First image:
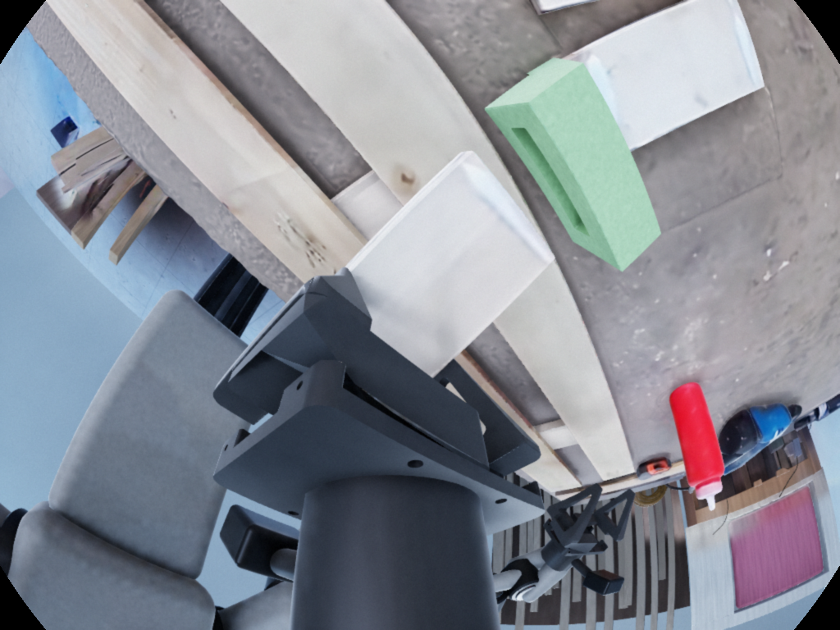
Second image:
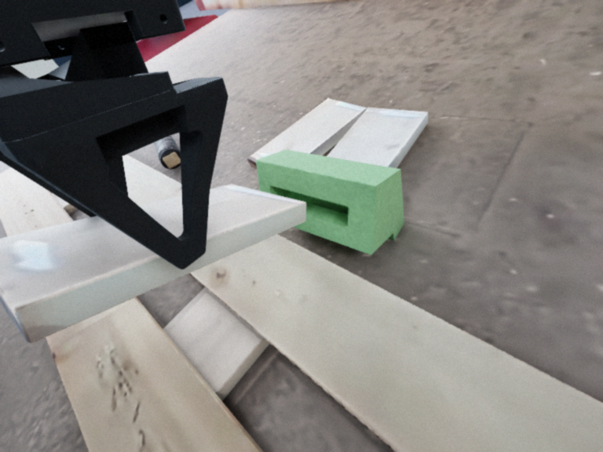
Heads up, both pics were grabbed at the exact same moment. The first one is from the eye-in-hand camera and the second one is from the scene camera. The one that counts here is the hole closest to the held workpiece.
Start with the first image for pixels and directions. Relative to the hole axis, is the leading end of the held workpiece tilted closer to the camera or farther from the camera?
Farther
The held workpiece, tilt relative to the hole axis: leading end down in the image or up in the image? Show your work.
Leading end at [514, 205]
50 mm back along its center line: [449, 271]
If it were straight, that would be at [444, 266]
The difference has a component of 6.6 px down in the image
At about 1.9 px/mm, that's 6.6 / 1.9 = 3.5 mm
Its rear end leans asin(3.5 / 50) = 4° that way, so its leading end points up in the image
So: Up
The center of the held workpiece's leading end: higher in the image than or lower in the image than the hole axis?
Higher
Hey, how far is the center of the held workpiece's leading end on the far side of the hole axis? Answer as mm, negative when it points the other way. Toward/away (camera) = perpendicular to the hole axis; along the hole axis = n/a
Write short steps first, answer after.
The first image: leading end at [514, 205], hole at [554, 183]
The second image: leading end at [266, 201], hole at [305, 205]
Let g be the gap along the axis, d the offset away from the first image's camera, and s the offset downward in the first image
s ≈ -5.2 mm
In the first image it looks 24.4 mm out along the axis: 0.94 g + 0.34 d = 24.4
In the second image it looks -17.7 mm across the axis (down is positive): 0.99 d + 0.17 s = -17.7
Solving: g = 32.1 mm, d = -17.0 mm
So: -17.0
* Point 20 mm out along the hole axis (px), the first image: [530, 204]
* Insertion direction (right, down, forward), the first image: [0.74, -0.64, -0.21]
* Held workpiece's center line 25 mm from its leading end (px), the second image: [242, 209]
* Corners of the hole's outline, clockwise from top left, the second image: [269, 185], [348, 206], [347, 227], [271, 203]
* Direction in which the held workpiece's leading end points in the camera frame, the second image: [0.62, -0.29, 0.73]
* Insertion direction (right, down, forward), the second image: [0.63, -0.40, 0.67]
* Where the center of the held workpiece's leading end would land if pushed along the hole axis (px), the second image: [293, 187]
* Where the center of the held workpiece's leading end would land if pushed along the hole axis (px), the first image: [555, 170]
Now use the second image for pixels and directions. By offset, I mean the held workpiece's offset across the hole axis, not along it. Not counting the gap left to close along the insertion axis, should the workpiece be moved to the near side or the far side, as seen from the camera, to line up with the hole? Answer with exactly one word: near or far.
near
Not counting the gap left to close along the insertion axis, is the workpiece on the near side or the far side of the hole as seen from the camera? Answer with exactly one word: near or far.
far
